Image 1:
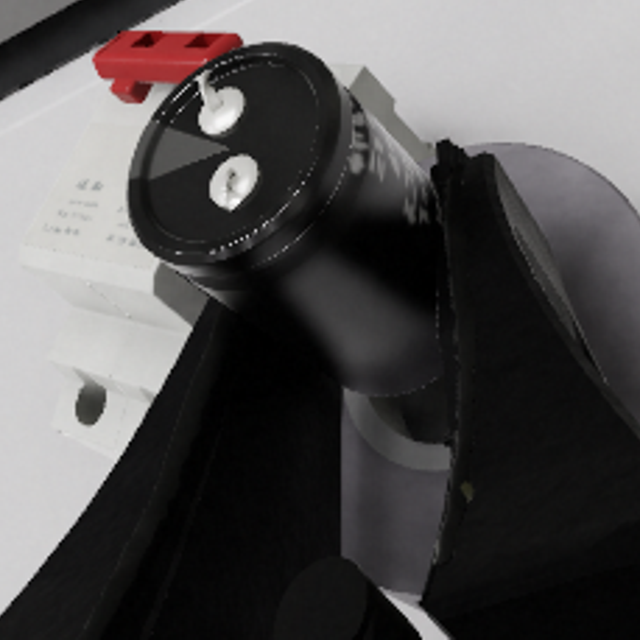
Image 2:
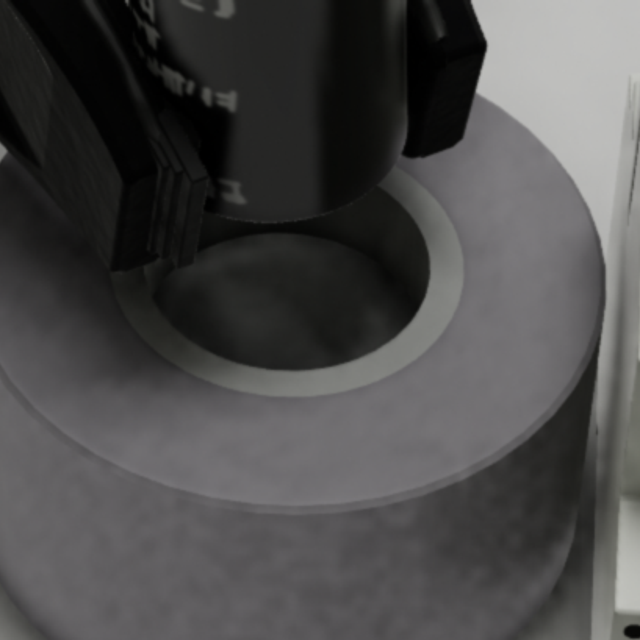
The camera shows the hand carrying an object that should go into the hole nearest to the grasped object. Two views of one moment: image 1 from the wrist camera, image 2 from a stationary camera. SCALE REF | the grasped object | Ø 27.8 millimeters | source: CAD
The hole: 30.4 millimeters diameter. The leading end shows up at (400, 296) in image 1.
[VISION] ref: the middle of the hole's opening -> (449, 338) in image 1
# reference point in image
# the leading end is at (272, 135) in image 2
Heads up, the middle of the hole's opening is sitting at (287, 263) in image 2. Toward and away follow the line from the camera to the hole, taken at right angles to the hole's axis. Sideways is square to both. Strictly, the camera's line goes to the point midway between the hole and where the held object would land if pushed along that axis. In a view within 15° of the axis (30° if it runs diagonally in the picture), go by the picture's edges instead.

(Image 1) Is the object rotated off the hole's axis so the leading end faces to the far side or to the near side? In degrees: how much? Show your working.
If it were straight, the object would be seen about 39° from end-on
It's seen about 35° from end-on
Its rear end leans 39 - 35 = 4° to the near side, so its leading end points to the far side
=> 4° to the far side
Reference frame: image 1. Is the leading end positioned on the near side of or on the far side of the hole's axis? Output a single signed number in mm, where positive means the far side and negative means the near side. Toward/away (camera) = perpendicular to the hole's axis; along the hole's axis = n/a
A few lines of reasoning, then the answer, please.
Image 1: leading end at (400, 296), hole at (449, 338)
Image 2: leading end at (272, 135), hole at (287, 263)
Let g be the gap along the axis, d the offset away from image 1's camera, and s the offset downward in image 1
s ≈ 0.1 mm
In image 1 it looks 8.7 mm out along the axis: 0.58 g + 0.81 d = 8.7
In image 2 it looks 13.1 mm out along the axis: 0.68 g - 0.32 d + 0.66 s = 13.1
Solving: g = 18.1 mm, d = -2.2 mm
=> -2.2
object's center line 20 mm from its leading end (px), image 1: (330, 235)
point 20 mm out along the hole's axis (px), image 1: (384, 281)
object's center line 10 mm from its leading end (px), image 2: (270, 64)
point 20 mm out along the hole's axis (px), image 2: (293, 131)
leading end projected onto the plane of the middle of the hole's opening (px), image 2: (267, 254)
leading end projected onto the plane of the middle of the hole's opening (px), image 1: (459, 348)
